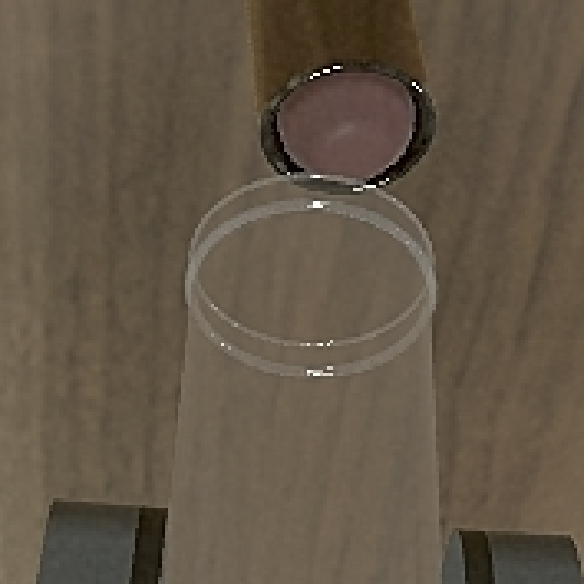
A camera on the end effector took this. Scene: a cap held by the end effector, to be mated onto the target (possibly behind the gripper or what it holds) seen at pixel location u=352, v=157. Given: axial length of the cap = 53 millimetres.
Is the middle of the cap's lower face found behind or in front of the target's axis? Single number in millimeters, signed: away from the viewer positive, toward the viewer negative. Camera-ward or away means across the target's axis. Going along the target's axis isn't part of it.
-4.8

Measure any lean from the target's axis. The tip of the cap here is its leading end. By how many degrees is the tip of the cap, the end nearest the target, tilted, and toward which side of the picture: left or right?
6° to the right

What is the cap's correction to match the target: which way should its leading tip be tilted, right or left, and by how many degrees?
Left, 6 degrees

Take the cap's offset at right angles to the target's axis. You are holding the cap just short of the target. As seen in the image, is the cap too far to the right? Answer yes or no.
No
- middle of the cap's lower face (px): (311, 261)
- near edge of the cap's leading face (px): (297, 172)
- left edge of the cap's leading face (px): (190, 269)
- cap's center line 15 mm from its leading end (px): (306, 425)
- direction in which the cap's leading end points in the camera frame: [0.03, -0.59, 0.80]
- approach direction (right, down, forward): [-0.08, -0.60, 0.79]
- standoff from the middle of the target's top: 15.4 mm
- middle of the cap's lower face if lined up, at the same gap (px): (374, 297)
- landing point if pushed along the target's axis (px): (294, 122)
